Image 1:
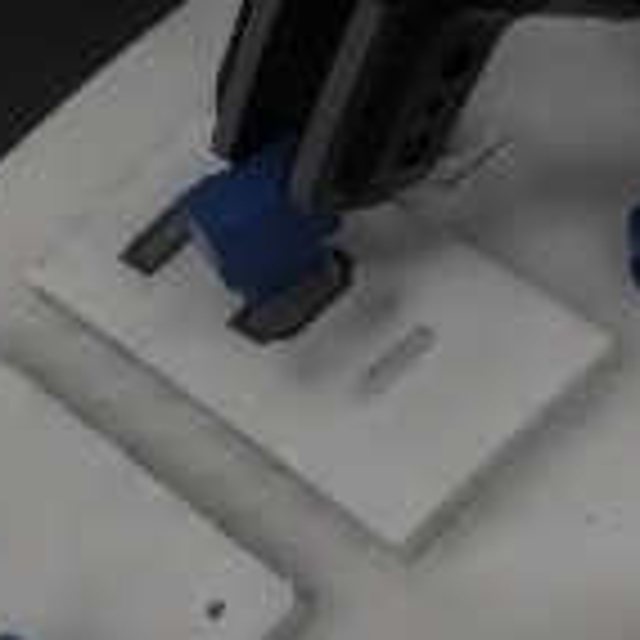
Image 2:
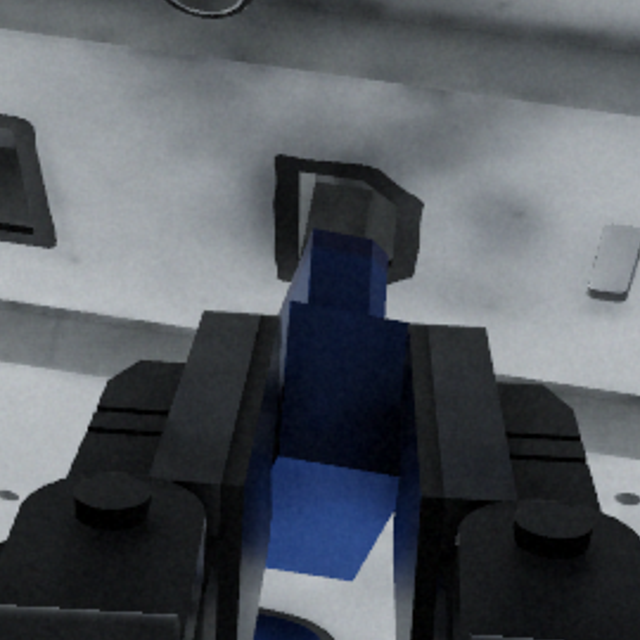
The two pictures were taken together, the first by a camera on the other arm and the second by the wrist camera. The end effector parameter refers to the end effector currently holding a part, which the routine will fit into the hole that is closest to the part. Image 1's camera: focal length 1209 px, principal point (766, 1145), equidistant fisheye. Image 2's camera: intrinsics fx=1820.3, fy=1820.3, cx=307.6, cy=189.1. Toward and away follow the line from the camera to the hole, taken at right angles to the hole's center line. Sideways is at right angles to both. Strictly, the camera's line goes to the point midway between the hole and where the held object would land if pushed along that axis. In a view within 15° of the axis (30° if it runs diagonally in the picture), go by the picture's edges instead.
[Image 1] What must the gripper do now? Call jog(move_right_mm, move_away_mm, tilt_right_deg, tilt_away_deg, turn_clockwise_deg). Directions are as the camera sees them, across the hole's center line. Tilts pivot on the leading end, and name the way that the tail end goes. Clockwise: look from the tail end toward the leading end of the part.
jog(-0.2, -0.4, -5, 4, 0)
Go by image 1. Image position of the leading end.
(284, 272)
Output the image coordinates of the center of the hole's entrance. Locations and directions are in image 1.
(296, 294)
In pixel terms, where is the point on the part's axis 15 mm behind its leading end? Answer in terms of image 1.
(266, 223)
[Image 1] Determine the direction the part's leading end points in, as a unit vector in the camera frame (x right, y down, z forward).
[-0.14, -0.09, 0.99]
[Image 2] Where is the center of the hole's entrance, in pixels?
(345, 230)
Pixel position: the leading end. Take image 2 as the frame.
(332, 283)
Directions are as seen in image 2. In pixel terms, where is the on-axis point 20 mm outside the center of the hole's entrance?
(313, 403)
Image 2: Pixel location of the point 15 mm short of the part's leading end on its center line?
(324, 412)
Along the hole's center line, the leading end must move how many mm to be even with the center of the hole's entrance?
6.6 mm
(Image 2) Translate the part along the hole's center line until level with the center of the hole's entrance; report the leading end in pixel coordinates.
(342, 228)
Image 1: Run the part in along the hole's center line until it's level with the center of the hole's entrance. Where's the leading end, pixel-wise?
(296, 293)
